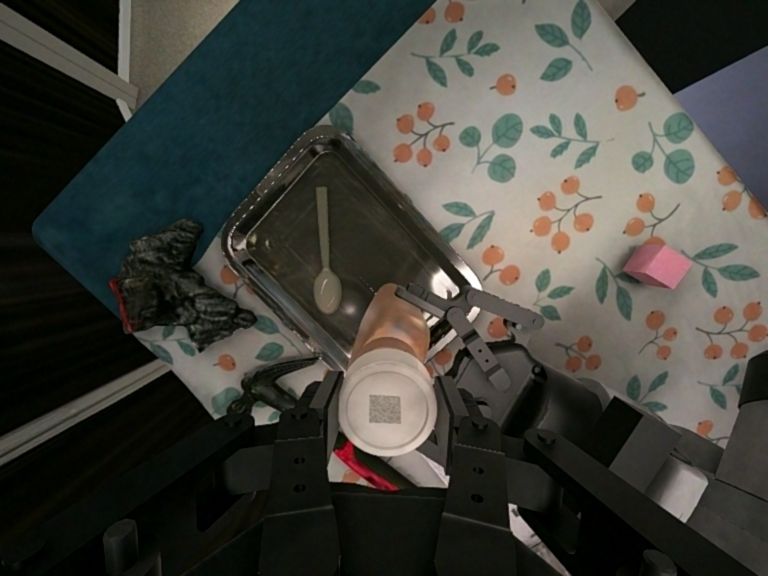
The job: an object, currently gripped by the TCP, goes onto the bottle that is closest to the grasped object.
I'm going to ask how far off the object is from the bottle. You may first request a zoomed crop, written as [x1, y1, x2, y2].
[300, 310, 460, 470]
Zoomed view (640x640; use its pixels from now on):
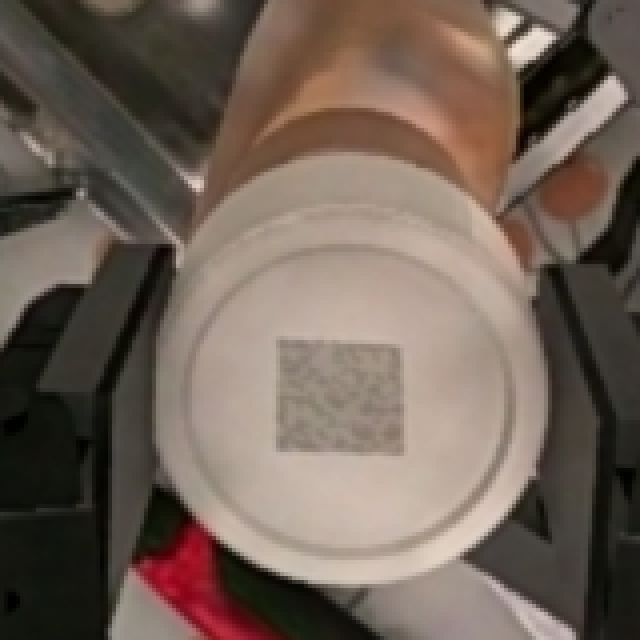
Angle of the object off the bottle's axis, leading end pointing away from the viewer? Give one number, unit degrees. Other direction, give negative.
0
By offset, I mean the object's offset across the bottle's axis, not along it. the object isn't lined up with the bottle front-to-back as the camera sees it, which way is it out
forward, toward the camera
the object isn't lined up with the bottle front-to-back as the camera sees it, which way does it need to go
back, away from the camera
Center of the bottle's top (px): (349, 286)
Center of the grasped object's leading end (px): (349, 328)
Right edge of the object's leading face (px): (532, 328)
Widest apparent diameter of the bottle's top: 288 px
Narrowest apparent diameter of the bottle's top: 273 px
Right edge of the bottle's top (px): (495, 285)
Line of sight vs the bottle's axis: 22 degrees
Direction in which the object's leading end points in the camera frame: [0.02, -0.13, 0.99]
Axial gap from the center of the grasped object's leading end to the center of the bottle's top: 2.00 cm
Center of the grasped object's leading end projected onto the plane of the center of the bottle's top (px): (349, 262)
